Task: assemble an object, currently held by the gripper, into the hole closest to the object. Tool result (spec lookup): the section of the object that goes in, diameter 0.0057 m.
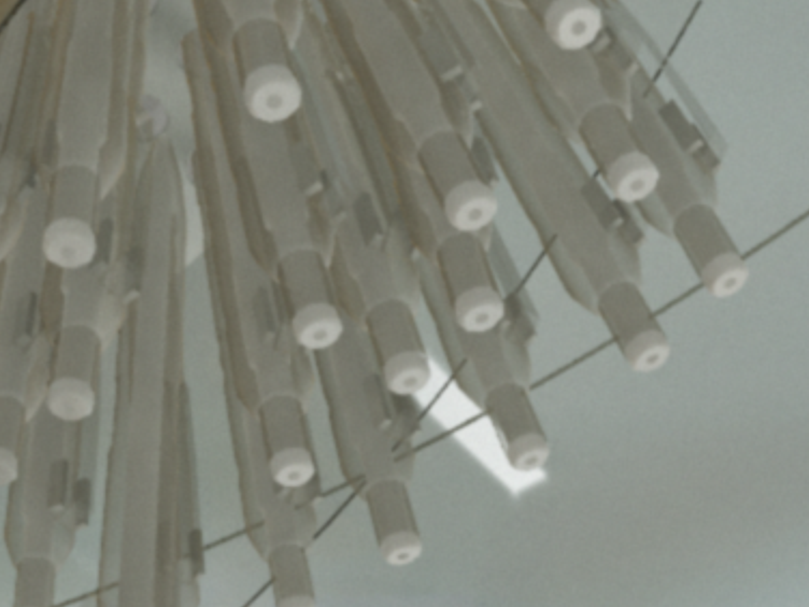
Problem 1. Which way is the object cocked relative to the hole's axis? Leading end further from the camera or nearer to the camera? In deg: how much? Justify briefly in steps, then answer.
Leading end at (163, 134)
50 mm back along its center line: (147, 380)
If it were straight, that would be at (164, 344)
The difference has a component of 40.7 px further from the camera
At about 5.01 px/mm, that's 40.7 / 5.01 = 8.1 mm
Its back end leans asin(8.1 / 50) = 9° that way, so its leading end points nearer to the camera
=> Nearer, 9°

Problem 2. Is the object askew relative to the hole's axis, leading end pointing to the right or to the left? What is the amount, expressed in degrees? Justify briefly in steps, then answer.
Leading end at (163, 134)
50 mm back along its center line: (147, 380)
If it were straight, that would be at (164, 344)
The difference has a component of 16.9 px to the left
At about 7.47 px/mm, that's 16.9 / 7.47 = 2.3 mm
Its back end leans asin(2.3 / 50) = 3° that way, so its leading end points to the right
=> Right, 3°

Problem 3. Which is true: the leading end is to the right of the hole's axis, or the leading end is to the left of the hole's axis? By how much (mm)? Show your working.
Leading end at (163, 134), hole at (139, 118)
Gap along the axis ≈ 11.0 mm
Pushed straight in, it lands at (163, 98)
Its miss has a component of 23.1 px to the right
Scale that way ≈ 5.67 px/mm
Offset = 23.1 / 5.67 = 4.1 mm
=> Right, 4.1 mm

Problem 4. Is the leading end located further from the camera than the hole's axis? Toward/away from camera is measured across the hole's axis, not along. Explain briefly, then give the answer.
Leading end at (163, 134), hole at (139, 118)
Gap along the axis ≈ 11.0 mm
Pushed straight in, it lands at (163, 98)
Its miss has a component of 20.6 px nearer to the camera
Scale that way ≈ 4.69 px/mm
Offset = 20.6 / 4.69 = 4.4 mm
=> No
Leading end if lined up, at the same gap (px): (138, 154)
